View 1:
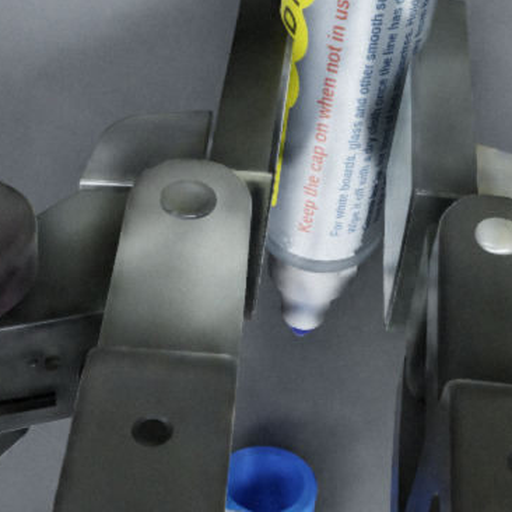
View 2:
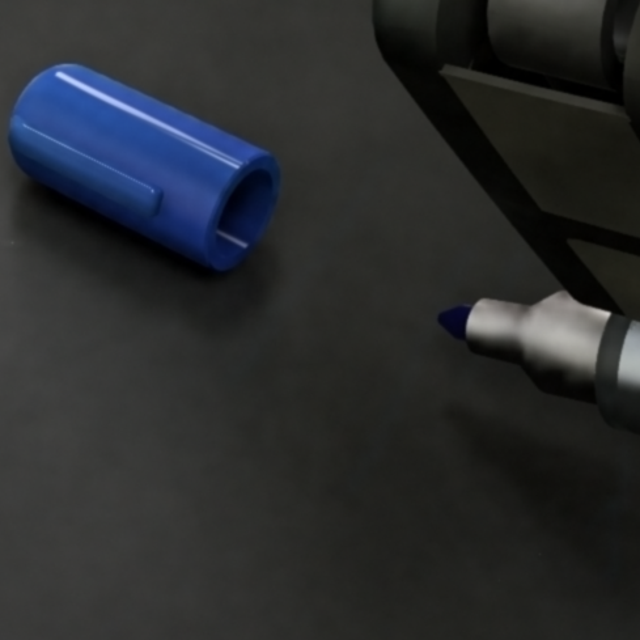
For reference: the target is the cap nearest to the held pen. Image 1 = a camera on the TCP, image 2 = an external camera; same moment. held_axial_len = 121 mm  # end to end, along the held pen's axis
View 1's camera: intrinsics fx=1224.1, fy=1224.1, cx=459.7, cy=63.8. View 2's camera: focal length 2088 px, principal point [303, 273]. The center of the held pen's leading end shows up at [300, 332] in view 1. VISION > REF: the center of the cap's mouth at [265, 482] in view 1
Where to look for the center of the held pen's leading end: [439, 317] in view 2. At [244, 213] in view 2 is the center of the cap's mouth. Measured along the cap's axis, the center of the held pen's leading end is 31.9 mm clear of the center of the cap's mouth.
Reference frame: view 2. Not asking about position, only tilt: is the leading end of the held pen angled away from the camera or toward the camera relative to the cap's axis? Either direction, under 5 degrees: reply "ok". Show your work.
If it were straight, the held pen would be seen about 71° from end-on
It's seen about 59° from end-on
Its back end leans 71 - 59 = 12° toward the camera, so its leading end points away from the camera
So: Away
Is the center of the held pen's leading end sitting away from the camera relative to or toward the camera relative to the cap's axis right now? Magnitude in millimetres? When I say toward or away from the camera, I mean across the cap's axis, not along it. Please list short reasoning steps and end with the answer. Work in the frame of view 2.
View 2: leading end at [439, 317], cap at [244, 213]
View 1: leading end at [300, 332], cap at [265, 482]
Let g be the gap along the axis, d the offset away from view 2's camera, and s the offset downward in view 2
s ≈ 1.1 mm
In view 2 it looks 28.3 mm out along the axis: 0.91 g + 0.42 d = 28.3
In view 1 it looks 1.6 mm across the axis (right is positive): -0.71 d + 0.7 s = 1.6
Solving: g = 31.6 mm, d = -1.2 mm
So: Toward, 1.2 mm
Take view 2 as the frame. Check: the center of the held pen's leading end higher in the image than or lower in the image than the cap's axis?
Lower
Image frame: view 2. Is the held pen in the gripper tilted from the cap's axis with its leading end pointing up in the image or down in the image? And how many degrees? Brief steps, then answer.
Leading end at [439, 317]
20 mm back along its center line: [575, 345]
If it were straight, that would be at [575, 384]
The difference has a component of 34.5 px up in the image
At about 8.06 px/mm, that's 34.5 / 8.06 = 4.3 mm
Its back end leans asin(4.3 / 20) = 12° that way, so its leading end points down in the image
So: Down, 12 degrees
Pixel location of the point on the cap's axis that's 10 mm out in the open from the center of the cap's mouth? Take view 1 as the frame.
[272, 437]
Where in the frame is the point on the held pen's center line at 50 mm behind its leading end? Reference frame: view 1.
[338, 112]
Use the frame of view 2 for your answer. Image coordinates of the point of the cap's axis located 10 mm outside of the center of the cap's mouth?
[305, 243]
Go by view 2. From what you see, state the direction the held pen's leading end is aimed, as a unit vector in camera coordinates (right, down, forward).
[-0.81, -0.16, 0.57]
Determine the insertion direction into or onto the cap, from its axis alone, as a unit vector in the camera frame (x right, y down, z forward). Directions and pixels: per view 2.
[-0.83, -0.41, 0.39]
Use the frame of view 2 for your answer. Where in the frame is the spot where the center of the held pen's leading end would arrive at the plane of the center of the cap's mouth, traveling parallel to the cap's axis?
[237, 218]
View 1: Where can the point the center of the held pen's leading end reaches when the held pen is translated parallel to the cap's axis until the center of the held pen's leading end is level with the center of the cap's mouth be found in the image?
[274, 484]
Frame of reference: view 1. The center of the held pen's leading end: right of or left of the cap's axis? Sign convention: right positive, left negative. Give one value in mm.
1.6
